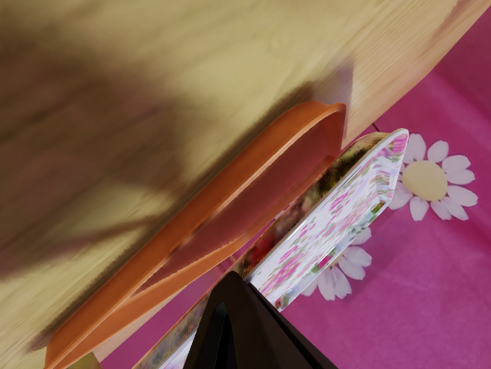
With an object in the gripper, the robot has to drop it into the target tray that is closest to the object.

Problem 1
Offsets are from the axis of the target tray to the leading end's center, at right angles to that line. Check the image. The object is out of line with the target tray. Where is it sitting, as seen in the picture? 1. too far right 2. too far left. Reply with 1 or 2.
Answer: 1
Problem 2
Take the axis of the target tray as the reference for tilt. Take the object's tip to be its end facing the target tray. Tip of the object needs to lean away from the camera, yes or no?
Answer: No
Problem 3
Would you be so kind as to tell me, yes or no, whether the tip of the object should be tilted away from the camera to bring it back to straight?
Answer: No
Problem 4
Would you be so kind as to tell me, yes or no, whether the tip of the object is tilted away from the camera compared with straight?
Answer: Yes
